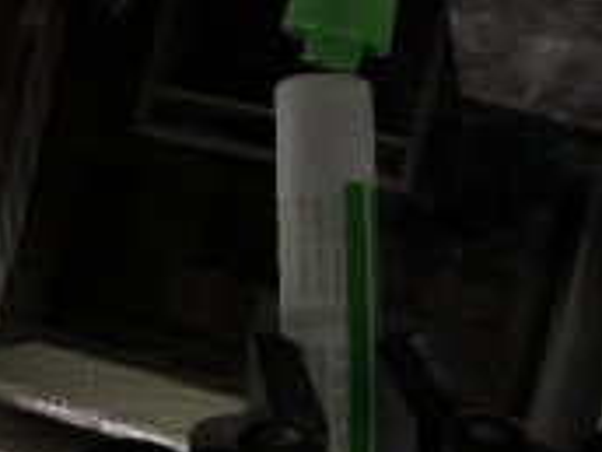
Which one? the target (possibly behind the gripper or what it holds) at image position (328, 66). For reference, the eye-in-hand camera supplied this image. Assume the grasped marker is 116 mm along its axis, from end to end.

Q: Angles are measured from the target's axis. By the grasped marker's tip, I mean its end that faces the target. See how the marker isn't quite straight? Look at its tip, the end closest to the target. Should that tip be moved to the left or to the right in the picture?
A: Right
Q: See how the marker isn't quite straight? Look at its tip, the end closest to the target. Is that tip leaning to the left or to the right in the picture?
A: Left
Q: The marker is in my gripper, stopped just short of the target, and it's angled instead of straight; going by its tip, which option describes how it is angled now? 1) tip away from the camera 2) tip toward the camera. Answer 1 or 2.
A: 1
